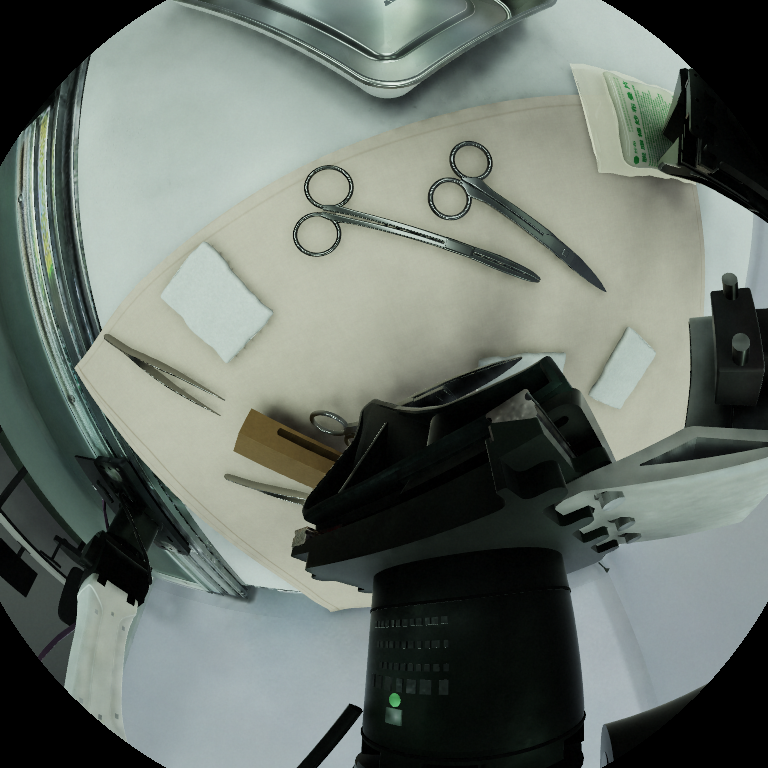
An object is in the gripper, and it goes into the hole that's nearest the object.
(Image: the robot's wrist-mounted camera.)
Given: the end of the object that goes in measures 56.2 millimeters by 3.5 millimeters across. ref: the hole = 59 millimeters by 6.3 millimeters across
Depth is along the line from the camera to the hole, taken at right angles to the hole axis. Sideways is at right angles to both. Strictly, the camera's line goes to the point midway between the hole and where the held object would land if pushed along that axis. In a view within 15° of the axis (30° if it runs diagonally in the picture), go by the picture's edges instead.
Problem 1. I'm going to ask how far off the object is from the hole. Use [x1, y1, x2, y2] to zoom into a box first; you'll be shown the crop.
[210, 170, 550, 510]
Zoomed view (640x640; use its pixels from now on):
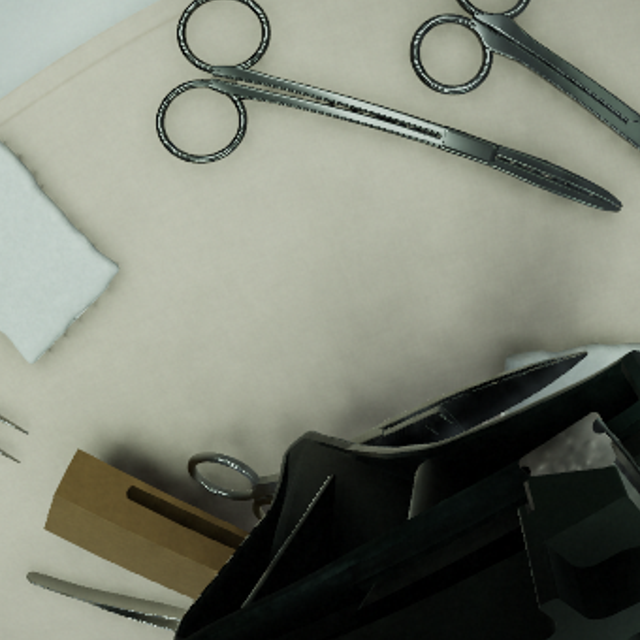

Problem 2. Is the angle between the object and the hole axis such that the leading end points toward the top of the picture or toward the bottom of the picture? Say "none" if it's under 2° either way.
Up

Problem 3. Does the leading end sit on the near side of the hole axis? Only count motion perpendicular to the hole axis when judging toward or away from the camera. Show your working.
Leading end at (237, 505), hole at (200, 525)
Gap along the axis ≈ 5.7 mm
Pushed straight in, it lands at (231, 510)
Its miss has a component of 32.7 px to the far side
Scale that way ≈ 2.29 px/mm
Offset = 32.7 / 2.29 = 14.3 mm
Answer: No

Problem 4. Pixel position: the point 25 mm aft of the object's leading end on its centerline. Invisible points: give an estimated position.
(275, 489)

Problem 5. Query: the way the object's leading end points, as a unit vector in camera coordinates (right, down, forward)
[-0.64, 0.35, 0.68]

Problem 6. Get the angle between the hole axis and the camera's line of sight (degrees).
28

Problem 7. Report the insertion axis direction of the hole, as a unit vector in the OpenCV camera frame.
[-0.51, 0.50, 0.69]

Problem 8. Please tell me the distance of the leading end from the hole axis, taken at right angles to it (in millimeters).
14.9
